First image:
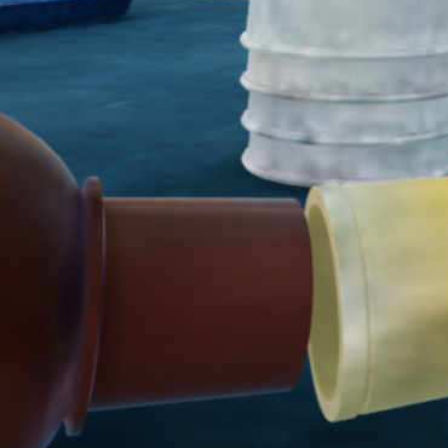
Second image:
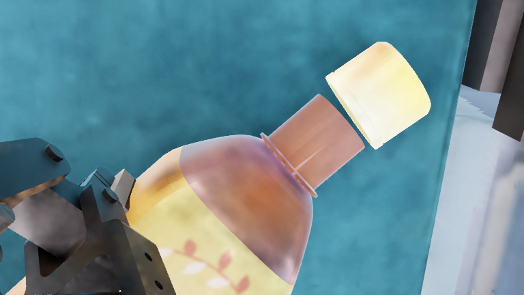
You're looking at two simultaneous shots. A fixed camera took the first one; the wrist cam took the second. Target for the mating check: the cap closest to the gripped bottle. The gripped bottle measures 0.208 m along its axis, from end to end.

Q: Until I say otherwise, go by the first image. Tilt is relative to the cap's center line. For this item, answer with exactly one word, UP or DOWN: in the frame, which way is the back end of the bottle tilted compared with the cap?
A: UP
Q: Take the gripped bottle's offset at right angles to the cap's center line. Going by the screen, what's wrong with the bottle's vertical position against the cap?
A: It's high
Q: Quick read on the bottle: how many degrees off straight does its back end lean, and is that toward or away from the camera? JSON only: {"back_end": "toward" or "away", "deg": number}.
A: {"back_end": "toward", "deg": 7}
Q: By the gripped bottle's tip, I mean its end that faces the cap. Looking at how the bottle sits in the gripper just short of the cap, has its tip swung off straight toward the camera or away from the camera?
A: Its tip has swung 7° away from the camera.
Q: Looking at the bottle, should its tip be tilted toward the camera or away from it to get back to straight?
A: toward
